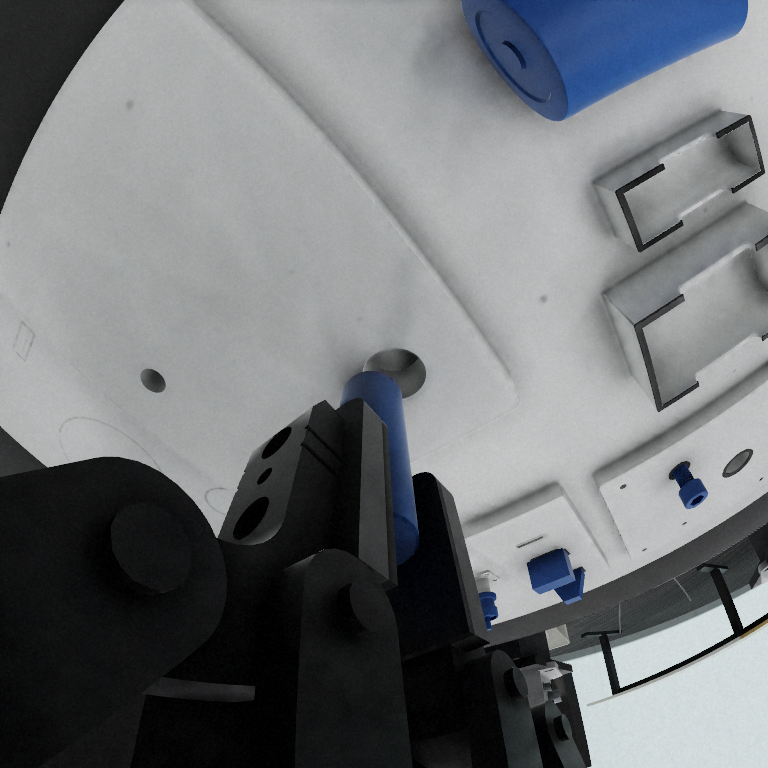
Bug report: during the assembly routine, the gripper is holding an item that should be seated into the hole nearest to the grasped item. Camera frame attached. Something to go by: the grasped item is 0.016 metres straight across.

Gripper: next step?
Swing the item's rear end 11° further from the camera, pivoting on its leading end. Move the item 6 mm to the right and 4 mm nearer to the camera. Then push it straight in.
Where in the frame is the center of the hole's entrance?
(394, 375)
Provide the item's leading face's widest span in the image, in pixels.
60 px
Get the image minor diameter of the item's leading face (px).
53 px
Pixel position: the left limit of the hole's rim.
(362, 375)
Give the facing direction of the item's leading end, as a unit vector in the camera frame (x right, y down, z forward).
[-0.02, -0.45, 0.89]
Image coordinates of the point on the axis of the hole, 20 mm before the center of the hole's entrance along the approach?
(396, 427)
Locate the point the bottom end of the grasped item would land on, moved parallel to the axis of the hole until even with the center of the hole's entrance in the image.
(372, 387)
